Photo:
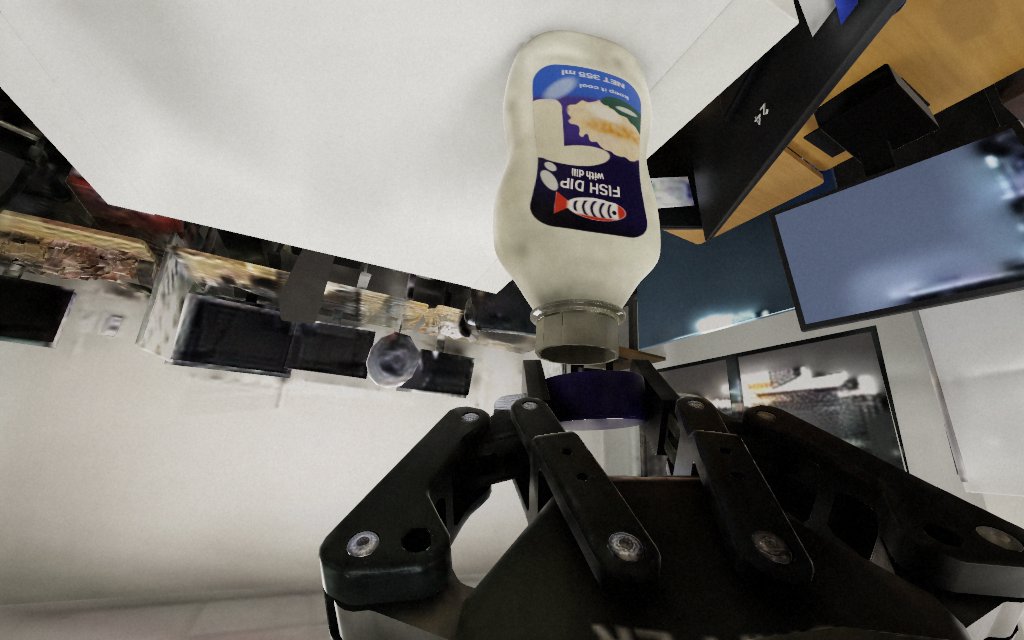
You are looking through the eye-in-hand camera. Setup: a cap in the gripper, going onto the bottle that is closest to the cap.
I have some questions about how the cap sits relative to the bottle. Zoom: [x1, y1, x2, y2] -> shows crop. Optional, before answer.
[470, 260, 710, 500]
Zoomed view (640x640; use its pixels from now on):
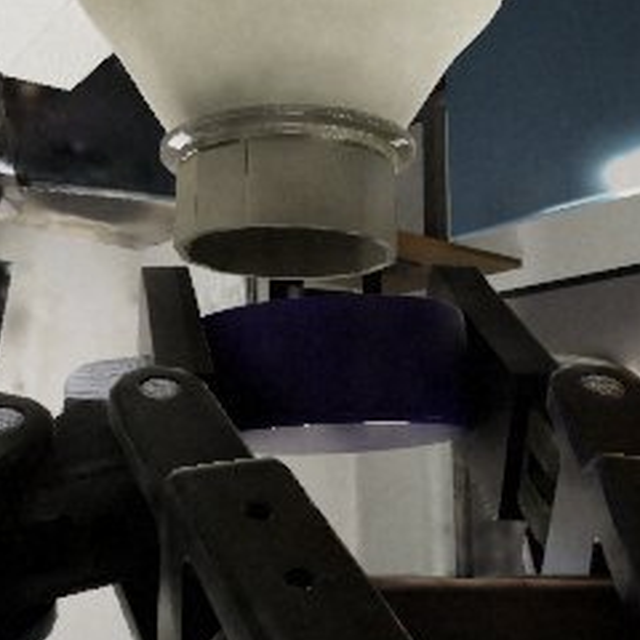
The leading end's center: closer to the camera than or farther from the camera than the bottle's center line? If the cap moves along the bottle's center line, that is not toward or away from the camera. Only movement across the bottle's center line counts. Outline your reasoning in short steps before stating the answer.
Leading end at (319, 324), bottle at (284, 255)
Gap along the axis ≈ 12.0 mm
Pushed straight on, it lands at (320, 245)
Its miss has a component of 9.9 px closer to the camera
Scale that way ≈ 1.63 px/mm
Offset = 9.9 / 1.63 = 6.1 mm
Answer: closer
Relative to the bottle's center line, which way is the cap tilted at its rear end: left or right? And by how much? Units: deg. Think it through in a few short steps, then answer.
Leading end at (319, 324)
10 mm back along its center line: (325, 392)
If it were straight, that would be at (319, 392)
The difference has a component of 5.7 px right
At about 7.02 px/mm, that's 5.7 / 7.02 = 0.8 mm
Its rear end leans asin(0.8 / 10) = 5° that way, so its leading end points left
Answer: 5 degrees right
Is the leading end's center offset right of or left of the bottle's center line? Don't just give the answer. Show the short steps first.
Leading end at (319, 324), bottle at (284, 255)
Gap along the axis ≈ 12.0 mm
Pushed straight on, it lands at (320, 245)
Its miss has a component of 35.1 px right
Scale that way ≈ 6.53 px/mm
Offset = 35.1 / 6.53 = 5.4 mm
Answer: right
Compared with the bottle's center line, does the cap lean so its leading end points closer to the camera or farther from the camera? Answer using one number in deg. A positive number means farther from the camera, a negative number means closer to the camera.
1
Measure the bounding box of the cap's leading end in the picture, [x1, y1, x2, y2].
[183, 290, 463, 350]
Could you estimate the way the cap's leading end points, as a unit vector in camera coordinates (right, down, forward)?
[-0.01, -0.93, 0.36]
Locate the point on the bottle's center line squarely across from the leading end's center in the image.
(283, 330)
